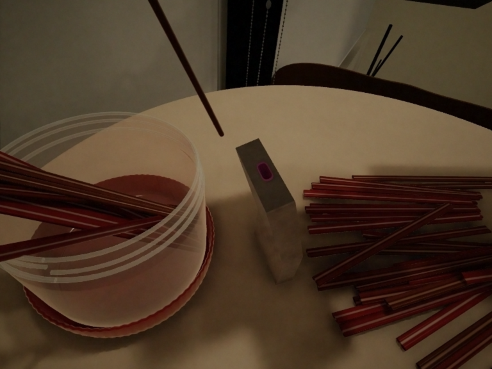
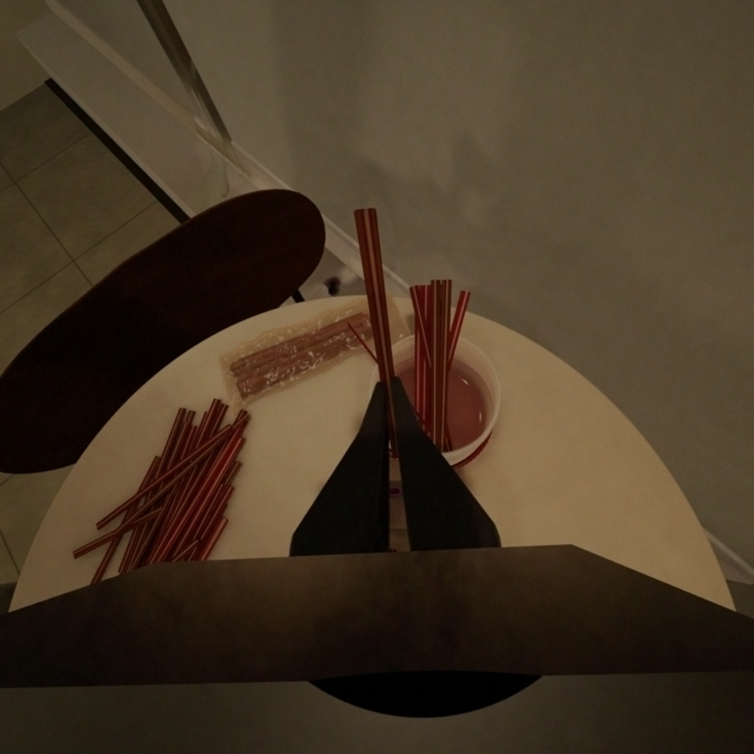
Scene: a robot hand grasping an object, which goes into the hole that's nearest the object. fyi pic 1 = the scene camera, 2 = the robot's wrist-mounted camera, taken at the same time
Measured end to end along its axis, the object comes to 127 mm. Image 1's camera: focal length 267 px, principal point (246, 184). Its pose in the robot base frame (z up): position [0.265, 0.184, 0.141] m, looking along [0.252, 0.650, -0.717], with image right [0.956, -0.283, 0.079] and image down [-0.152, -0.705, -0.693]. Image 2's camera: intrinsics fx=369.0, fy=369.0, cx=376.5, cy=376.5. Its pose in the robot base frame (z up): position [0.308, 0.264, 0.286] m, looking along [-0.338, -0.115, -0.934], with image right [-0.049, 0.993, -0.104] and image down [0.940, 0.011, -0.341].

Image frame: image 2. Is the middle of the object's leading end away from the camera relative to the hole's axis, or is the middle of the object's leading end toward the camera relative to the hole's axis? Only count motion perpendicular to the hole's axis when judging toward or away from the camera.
Away
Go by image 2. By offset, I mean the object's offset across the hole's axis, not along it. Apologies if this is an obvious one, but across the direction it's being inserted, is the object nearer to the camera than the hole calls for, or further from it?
further
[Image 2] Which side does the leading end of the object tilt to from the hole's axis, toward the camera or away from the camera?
Toward
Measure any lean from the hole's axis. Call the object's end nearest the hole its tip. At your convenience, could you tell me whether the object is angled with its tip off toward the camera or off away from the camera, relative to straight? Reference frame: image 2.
Toward
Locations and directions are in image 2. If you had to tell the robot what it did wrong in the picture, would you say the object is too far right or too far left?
I'd say it's too far right.
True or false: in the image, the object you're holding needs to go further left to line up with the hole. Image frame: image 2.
True
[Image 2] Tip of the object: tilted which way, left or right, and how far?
1.9° to the left
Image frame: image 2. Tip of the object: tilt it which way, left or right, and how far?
1.9° to the right
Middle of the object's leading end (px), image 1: (220, 130)
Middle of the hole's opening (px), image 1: (264, 171)
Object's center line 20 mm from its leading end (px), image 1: (191, 76)
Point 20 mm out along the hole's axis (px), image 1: (254, 132)
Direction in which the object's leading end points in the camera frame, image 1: [0.29, 0.55, 0.78]
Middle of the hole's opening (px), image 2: (392, 491)
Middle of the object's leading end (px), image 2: (397, 456)
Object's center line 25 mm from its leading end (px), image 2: (394, 428)
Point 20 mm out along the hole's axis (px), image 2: (388, 476)
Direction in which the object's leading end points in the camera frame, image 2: [0.11, 0.68, 0.72]
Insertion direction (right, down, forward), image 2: [0.13, 0.63, 0.77]
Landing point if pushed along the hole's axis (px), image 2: (401, 474)
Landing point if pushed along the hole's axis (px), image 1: (236, 172)
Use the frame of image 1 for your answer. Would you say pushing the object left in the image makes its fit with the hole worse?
Yes
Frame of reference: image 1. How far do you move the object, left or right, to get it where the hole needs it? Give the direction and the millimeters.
10.1 mm right
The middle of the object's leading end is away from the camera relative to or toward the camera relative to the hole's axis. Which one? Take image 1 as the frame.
Away
